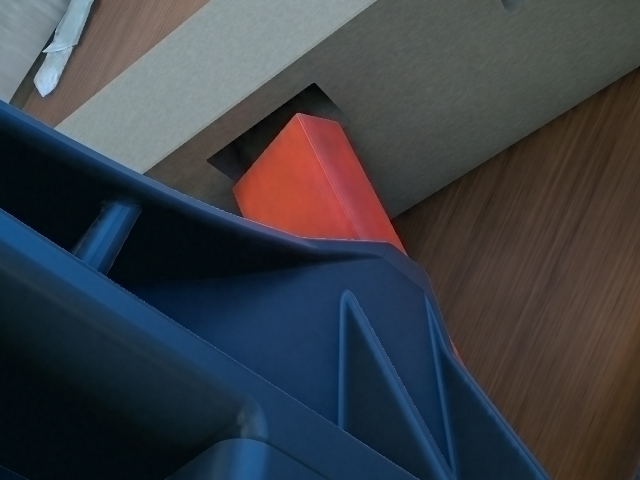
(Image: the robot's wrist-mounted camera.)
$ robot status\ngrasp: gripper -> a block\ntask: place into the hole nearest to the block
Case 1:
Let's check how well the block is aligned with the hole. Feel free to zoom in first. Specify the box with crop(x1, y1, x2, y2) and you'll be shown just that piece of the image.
crop(140, 70, 430, 360)
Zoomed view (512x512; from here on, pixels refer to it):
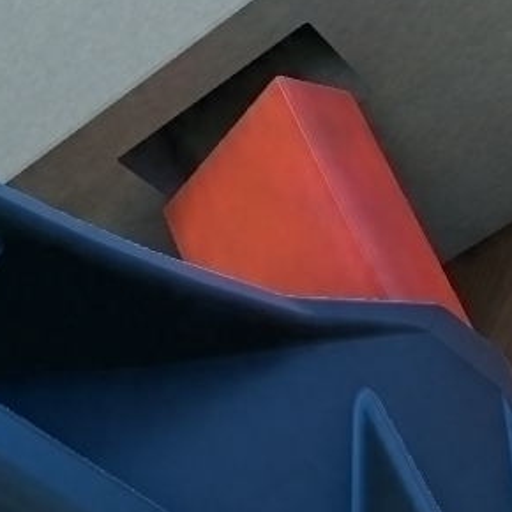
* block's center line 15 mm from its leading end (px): [294, 239]
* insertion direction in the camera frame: [-0.29, -0.78, 0.56]
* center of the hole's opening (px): [246, 125]
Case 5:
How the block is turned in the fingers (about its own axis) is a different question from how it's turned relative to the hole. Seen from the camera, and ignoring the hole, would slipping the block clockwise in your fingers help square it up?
Yes
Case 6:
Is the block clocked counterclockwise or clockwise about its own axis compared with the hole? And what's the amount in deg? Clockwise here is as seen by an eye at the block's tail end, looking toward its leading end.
20.6° counterclockwise
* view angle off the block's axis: 57.1°
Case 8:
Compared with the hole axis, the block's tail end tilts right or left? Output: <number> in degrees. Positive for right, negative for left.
3.9
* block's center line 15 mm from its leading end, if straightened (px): [283, 233]
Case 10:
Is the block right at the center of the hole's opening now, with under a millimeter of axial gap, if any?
no
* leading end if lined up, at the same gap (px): [256, 151]
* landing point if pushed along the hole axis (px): [244, 124]
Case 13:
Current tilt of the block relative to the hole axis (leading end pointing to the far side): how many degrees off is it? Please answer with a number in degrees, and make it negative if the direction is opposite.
-9.0
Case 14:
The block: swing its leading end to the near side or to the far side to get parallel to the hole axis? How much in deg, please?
9.0° to the far side
